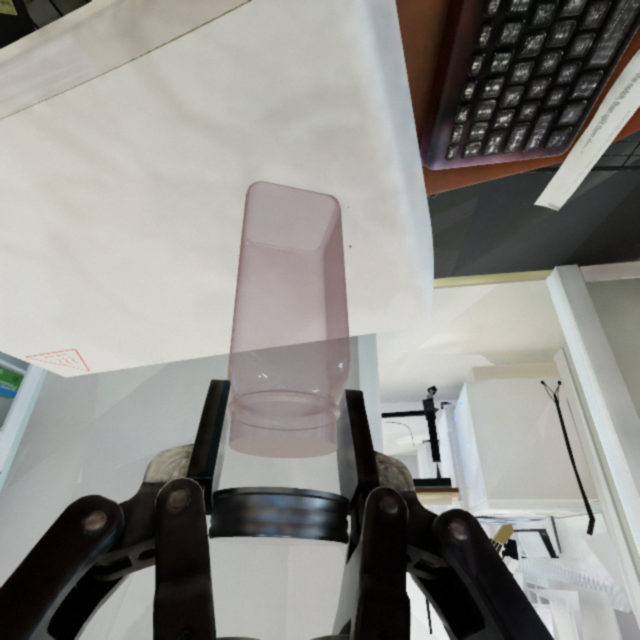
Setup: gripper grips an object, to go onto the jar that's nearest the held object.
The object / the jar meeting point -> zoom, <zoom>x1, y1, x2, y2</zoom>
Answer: <zoom>180, 350, 390, 560</zoom>
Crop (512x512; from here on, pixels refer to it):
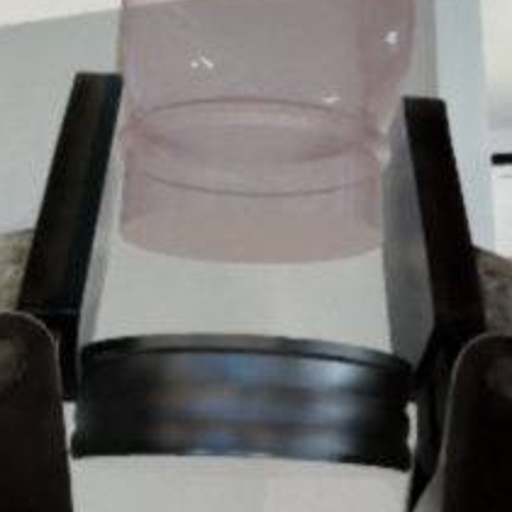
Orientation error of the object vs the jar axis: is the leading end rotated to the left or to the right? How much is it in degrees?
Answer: right, 1°
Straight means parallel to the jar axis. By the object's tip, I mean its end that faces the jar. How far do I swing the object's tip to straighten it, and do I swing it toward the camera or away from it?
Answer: 3°, toward the camera
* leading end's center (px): (245, 363)
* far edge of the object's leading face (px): (244, 386)
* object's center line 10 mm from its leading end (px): (239, 451)
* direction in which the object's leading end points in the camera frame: [0.03, -0.84, 0.55]
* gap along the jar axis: 15.9 mm
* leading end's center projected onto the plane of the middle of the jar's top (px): (253, 238)
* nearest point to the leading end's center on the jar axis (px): (245, 364)
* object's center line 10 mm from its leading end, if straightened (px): (240, 451)
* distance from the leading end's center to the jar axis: 0.6 mm
